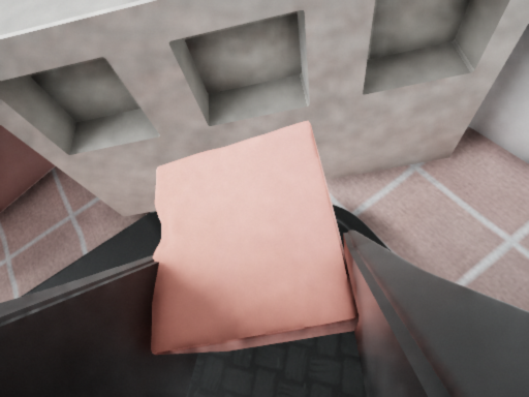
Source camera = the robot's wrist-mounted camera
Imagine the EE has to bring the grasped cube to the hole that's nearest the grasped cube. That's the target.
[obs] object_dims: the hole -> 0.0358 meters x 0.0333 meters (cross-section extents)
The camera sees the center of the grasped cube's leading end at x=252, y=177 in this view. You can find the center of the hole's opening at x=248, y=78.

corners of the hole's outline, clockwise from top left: x=167, y=41, x=304, y=9, x=310, y=105, x=208, y=126
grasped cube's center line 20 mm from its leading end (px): x=263, y=256
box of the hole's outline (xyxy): [167, 9, 310, 126]
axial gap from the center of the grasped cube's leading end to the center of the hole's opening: 35.6 mm
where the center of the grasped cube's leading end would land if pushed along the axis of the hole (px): x=241, y=78
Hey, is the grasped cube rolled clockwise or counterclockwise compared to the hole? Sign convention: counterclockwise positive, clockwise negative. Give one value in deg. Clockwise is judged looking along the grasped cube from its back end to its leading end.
8
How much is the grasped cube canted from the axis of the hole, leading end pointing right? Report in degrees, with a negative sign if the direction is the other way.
-1
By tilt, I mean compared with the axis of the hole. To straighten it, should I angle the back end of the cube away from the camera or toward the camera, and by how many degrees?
Toward the camera, 2 degrees
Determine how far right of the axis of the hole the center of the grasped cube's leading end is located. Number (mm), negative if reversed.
-1.9
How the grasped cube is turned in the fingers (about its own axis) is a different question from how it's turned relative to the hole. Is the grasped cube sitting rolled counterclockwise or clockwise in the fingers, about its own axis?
counterclockwise
